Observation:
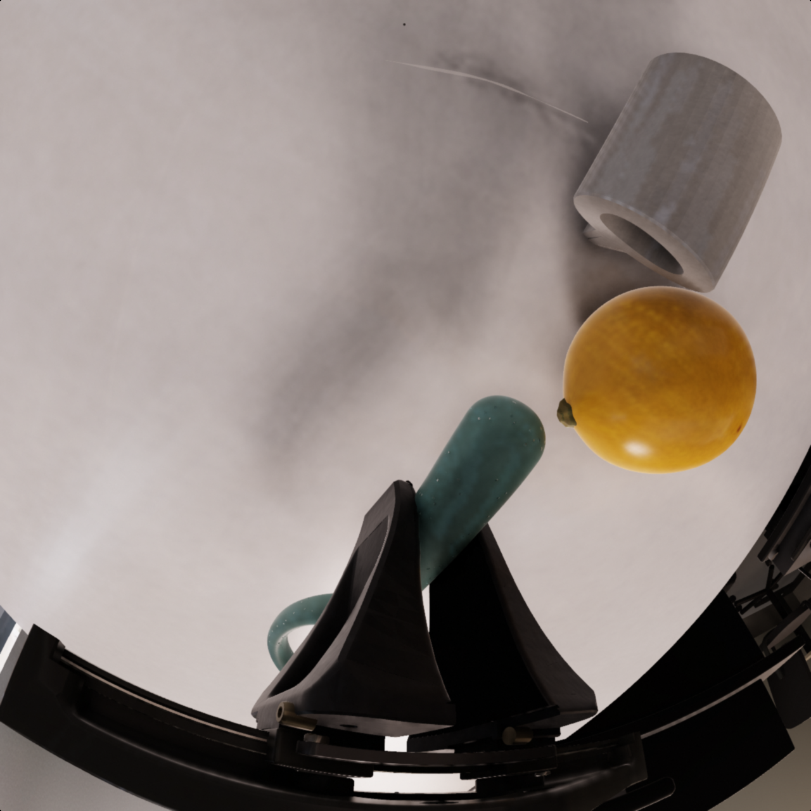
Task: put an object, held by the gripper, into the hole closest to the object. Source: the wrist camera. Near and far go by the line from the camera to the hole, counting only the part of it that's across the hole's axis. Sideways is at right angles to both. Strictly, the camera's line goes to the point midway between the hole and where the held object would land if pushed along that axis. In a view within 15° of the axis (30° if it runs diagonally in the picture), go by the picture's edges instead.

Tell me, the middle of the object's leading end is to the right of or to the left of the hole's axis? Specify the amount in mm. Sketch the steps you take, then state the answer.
Leading end at (526, 405), hole at (642, 244)
Gap along the axis ≈ 51.5 mm
Pushed straight in, it lands at (632, 238)
Its miss has a component of 12.1 px to the left
Scale that way ≈ 4.07 px/mm
Offset = 12.1 / 4.07 = 3.0 mm
Final answer: Left, 3.0 mm

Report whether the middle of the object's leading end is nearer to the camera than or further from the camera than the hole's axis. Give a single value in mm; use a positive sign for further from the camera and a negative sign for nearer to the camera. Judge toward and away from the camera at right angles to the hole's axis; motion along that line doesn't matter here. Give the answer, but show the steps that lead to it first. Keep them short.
Leading end at (526, 405), hole at (642, 244)
Gap along the axis ≈ 51.5 mm
Pushed straight in, it lands at (632, 238)
Its miss has a component of 0.9 px further from the camera
Scale that way ≈ 0.96 px/mm
Offset = 0.9 / 0.96 = 0.9 mm
Final answer: 0.9

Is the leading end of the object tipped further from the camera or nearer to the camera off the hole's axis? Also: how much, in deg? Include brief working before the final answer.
Leading end at (526, 405)
30 mm back along its center line: (462, 489)
If it were straight, that would be at (466, 487)
The difference has a component of 4.3 px nearer to the camera
At about 1.68 px/mm, that's 4.3 / 1.68 = 2.6 mm
Its rear end leans asin(2.6 / 30) = 5° that way, so its leading end points further from the camera
Final answer: Further, 5°
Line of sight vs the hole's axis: 75°
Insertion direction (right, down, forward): [0.46, -0.79, -0.40]
